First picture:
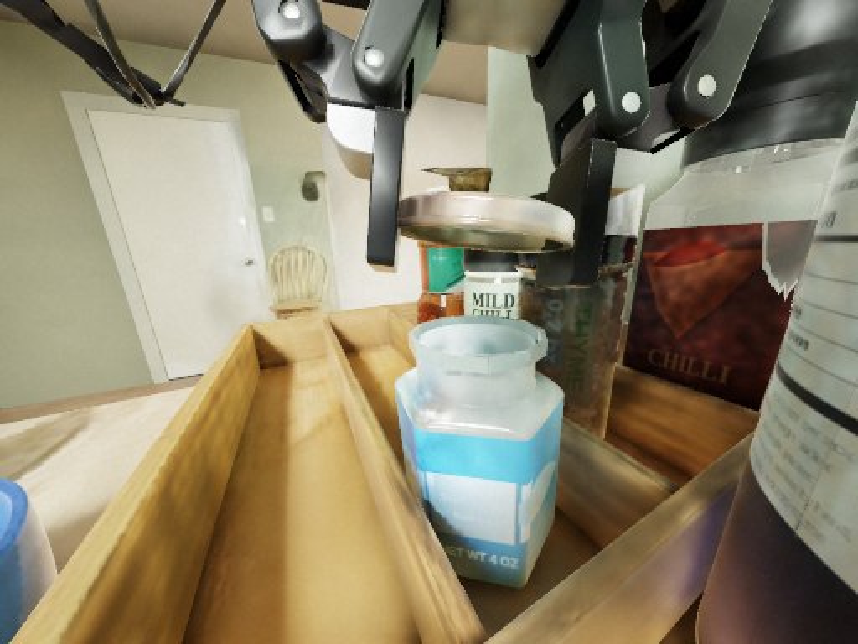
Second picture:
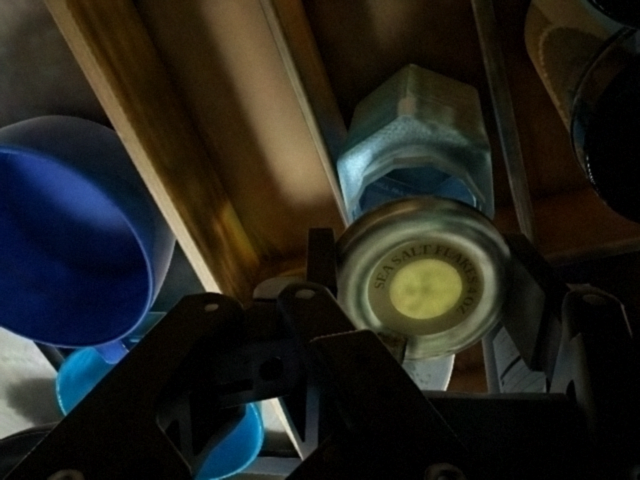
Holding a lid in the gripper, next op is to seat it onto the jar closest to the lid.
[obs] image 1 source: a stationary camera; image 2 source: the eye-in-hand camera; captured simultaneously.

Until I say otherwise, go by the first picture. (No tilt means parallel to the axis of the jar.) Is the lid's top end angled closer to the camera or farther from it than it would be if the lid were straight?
It's angled farther from the camera.
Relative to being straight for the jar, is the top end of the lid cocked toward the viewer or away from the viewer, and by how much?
Away from the viewer, 6°
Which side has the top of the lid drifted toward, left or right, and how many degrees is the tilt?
Right, 8°
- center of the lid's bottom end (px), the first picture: [477, 241]
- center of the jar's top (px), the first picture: [475, 331]
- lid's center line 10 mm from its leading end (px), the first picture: [482, 205]
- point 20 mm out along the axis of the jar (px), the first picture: [475, 267]
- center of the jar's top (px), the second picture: [416, 223]
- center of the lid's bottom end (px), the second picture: [417, 277]
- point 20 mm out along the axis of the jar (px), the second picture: [415, 261]
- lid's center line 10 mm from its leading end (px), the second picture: [423, 299]
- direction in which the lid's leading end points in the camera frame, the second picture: [-0.02, -0.50, 0.87]
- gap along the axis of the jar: 27.4 mm
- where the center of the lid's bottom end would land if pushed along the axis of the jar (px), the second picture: [417, 224]
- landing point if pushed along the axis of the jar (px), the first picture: [476, 331]
